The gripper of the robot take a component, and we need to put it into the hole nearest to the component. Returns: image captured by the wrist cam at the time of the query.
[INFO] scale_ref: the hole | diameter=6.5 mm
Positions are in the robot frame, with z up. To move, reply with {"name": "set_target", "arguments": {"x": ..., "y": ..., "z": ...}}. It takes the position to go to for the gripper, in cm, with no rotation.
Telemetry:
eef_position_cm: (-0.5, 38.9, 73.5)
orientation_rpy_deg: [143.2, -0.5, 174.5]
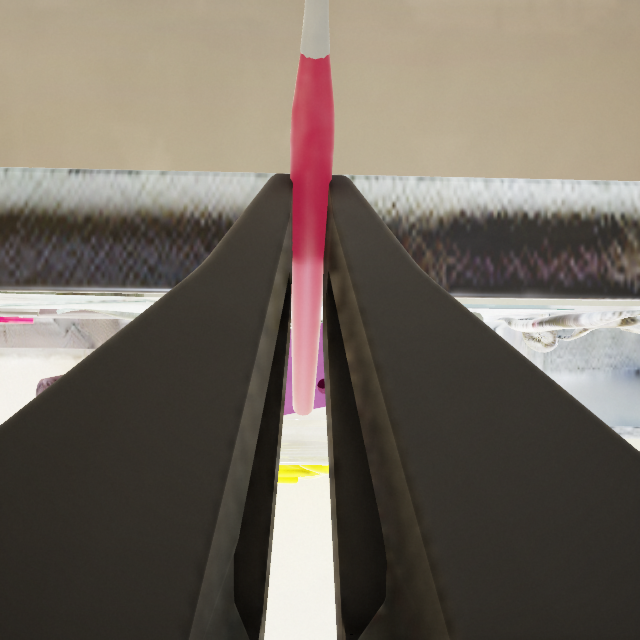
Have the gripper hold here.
{"name": "set_target", "arguments": {"x": -0.5, "y": 38.9, "z": 73.5}}
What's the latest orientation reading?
[143.2, -0.5, 174.5]
